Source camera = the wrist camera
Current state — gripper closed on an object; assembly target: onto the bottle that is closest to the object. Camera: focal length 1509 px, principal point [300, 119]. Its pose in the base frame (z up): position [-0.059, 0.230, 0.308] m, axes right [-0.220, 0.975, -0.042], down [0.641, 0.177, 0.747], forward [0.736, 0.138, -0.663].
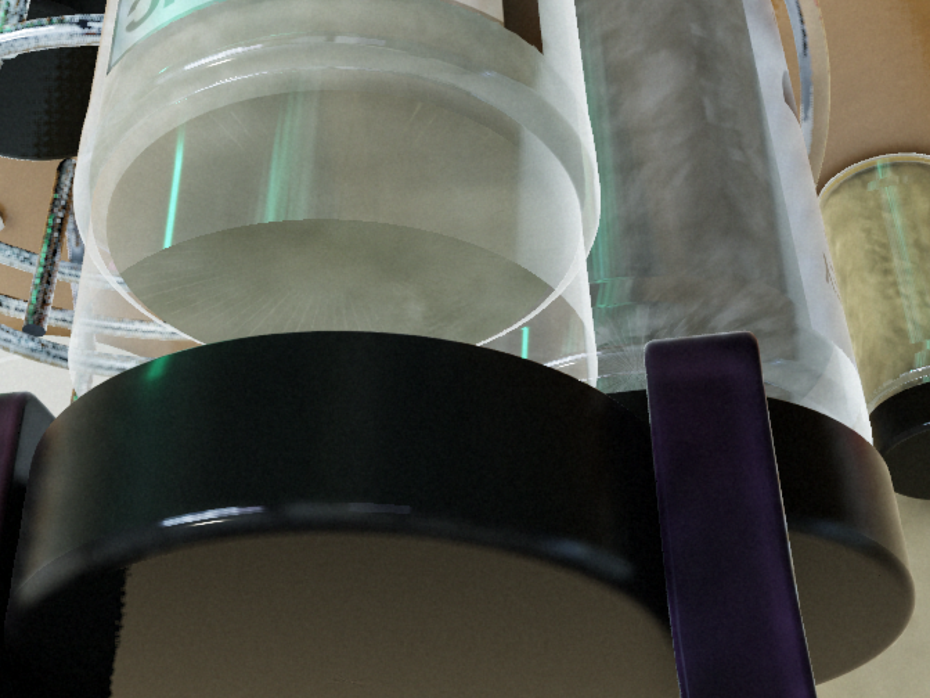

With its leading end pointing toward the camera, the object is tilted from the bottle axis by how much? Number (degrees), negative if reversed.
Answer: 0.3
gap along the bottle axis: 24.0 mm
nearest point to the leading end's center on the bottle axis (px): [324, 518]
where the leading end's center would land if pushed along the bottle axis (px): [357, 233]

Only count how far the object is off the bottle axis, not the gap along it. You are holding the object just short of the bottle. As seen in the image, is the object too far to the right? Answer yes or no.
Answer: Yes

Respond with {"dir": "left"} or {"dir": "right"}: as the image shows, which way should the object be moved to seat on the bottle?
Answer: {"dir": "left"}

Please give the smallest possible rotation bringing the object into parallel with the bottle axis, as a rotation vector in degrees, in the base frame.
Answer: [0, 0, 0]
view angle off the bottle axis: 53.3°

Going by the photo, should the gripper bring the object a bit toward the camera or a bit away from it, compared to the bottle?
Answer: A bit away from the camera, 2.1 mm.
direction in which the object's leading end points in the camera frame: [0.04, -0.75, 0.66]
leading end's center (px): [351, 505]

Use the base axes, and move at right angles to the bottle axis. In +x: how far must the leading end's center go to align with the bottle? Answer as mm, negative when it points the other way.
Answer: 2.4
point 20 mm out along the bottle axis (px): [326, 468]
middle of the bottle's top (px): [333, 248]
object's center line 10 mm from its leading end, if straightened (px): [348, 644]
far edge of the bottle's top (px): [331, 372]
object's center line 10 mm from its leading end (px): [348, 645]
